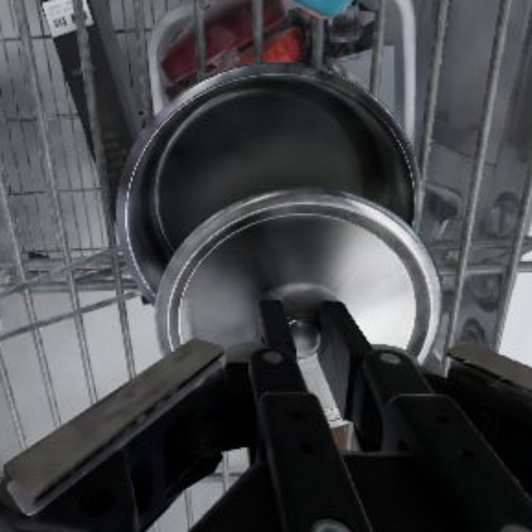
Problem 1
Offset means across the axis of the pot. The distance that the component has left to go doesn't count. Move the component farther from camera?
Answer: No
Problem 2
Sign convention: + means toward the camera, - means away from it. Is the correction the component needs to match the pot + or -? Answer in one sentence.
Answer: The correction is +.
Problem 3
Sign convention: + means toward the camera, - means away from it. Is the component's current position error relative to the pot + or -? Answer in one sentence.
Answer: The error is -.
